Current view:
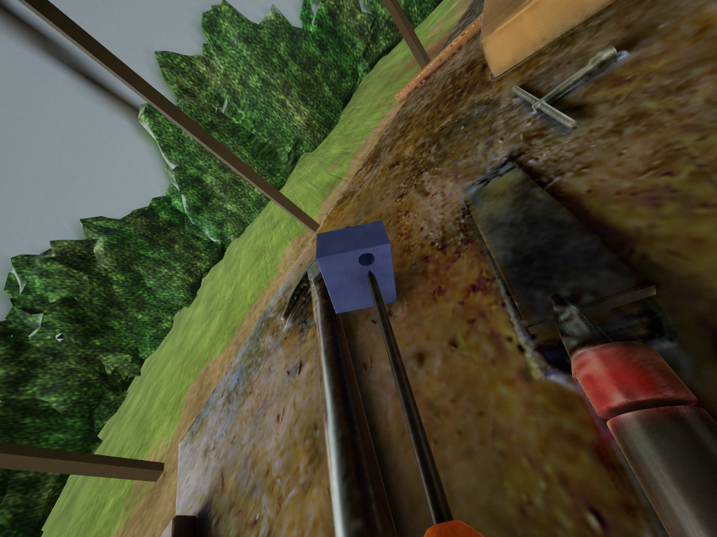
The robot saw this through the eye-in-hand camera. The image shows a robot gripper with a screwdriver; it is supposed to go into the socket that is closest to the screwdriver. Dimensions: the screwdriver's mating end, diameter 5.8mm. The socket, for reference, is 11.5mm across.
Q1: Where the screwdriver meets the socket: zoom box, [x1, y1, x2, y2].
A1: [310, 220, 410, 320]
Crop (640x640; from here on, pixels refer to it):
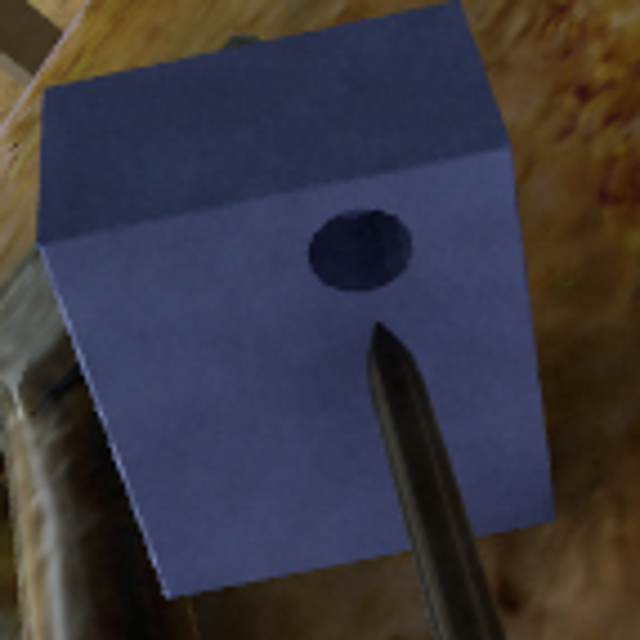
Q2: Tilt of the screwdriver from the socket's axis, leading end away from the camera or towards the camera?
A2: Away
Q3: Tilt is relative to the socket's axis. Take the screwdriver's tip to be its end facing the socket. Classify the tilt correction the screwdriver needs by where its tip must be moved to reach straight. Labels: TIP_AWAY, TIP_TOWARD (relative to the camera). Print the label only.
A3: TIP_TOWARD
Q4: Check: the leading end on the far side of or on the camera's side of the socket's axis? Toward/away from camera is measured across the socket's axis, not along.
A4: Far side
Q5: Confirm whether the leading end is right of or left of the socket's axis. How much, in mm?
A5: Right, 0.2 mm
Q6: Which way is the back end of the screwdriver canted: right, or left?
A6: It's canted right.
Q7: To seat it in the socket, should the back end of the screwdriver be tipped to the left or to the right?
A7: left
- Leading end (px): (378, 326)
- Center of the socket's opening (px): (360, 251)
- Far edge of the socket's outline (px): (369, 291)
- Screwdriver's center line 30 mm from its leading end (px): (431, 507)
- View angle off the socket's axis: 38.0°
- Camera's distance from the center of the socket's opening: 17.8 cm
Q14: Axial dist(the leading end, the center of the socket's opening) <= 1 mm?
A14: No
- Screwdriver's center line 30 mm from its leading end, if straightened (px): (422, 535)
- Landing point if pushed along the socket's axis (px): (367, 272)
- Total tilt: 6.6°
